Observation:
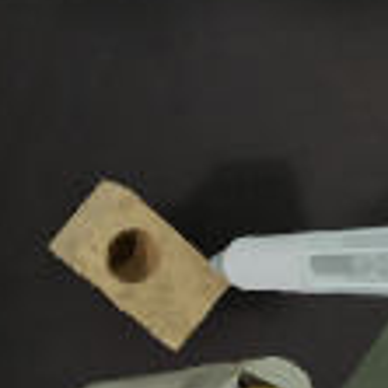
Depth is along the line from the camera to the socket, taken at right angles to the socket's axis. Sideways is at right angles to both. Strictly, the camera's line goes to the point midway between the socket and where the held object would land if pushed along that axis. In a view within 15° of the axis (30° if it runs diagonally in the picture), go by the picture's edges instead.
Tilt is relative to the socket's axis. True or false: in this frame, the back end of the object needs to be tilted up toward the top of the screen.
False

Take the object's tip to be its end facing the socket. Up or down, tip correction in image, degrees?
Up 8.6°

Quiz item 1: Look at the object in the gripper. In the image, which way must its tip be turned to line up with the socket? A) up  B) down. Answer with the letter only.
A

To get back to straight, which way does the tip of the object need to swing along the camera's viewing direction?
Toward the camera

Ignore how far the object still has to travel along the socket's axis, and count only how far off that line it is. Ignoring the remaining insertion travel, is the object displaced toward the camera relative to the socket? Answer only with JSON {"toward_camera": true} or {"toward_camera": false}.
{"toward_camera": false}

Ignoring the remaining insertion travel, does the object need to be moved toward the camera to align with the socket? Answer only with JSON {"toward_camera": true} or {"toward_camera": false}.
{"toward_camera": true}

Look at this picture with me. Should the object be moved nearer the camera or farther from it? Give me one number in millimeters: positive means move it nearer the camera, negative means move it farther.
+17.0 mm
